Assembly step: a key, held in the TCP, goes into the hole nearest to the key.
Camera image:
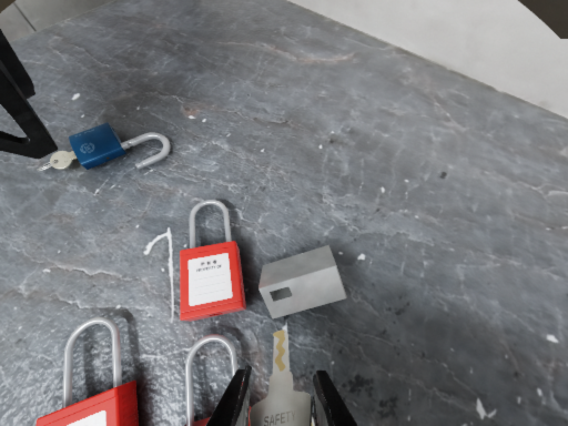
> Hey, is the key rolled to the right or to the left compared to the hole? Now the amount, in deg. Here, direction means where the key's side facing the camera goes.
right, 2°

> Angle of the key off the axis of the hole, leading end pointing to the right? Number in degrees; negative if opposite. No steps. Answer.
-2

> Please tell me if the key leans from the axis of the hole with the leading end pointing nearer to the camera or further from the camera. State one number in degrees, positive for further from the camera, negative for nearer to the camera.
0

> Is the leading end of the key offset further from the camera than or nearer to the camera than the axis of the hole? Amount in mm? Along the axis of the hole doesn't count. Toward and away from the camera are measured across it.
further, 7.3 mm

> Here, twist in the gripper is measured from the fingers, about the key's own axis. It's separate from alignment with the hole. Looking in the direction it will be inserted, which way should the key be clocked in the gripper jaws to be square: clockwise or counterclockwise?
Clockwise

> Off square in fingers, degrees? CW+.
-18°

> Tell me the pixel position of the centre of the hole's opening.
(281, 294)

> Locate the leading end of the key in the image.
(280, 331)

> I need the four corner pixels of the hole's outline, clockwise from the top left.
(269, 292), (288, 286), (292, 296), (273, 301)

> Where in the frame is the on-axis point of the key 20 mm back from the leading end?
(280, 369)

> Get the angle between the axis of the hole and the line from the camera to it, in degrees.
37°

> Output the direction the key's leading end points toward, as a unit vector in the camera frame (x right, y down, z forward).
[-0.01, -0.32, 0.95]

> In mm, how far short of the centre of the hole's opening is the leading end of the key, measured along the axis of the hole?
20.3 mm

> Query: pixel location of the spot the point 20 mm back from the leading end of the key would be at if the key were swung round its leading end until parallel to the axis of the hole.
(279, 369)

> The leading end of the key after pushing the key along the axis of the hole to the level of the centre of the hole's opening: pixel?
(281, 304)
